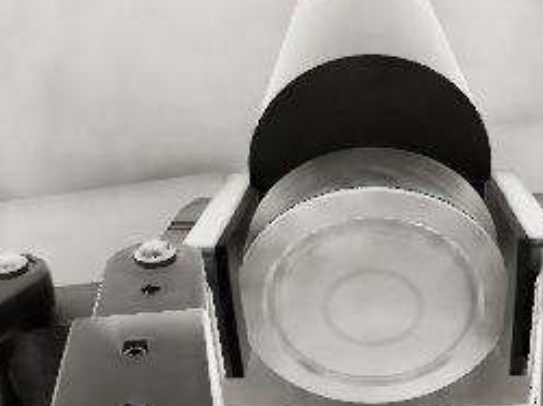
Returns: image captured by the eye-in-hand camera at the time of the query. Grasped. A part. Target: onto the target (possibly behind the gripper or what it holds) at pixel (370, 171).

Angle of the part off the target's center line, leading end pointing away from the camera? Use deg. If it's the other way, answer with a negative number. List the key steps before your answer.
Leading end at (372, 259)
10 mm back along its center line: (373, 297)
If it were straight, that would be at (373, 297)
The difference has a component of 0.4 px away from the camera
At about 5.27 px/mm, that's 0.4 / 5.27 = 0.1 mm
Its rear end leans asin(0.1 / 10) = 1° that way, so its leading end points towards the camera
Answer: -1
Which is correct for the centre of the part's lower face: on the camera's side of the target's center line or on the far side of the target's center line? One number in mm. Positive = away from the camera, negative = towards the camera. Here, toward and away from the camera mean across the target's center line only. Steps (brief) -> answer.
Leading end at (372, 259), target at (370, 171)
Gap along the axis ≈ 8.5 mm
Pushed straight on, it lands at (370, 231)
Its miss has a component of 59.9 px away from the camera
Scale that way ≈ 5.18 px/mm
Offset = 59.9 / 5.18 = 11.6 mm
Answer: +11.6
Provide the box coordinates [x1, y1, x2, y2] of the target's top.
[248, 54, 492, 271]
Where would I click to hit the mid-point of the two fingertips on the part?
(371, 220)
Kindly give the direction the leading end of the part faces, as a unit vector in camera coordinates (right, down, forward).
[-0.03, -0.33, 0.94]
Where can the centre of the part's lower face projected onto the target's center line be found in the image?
(371, 196)
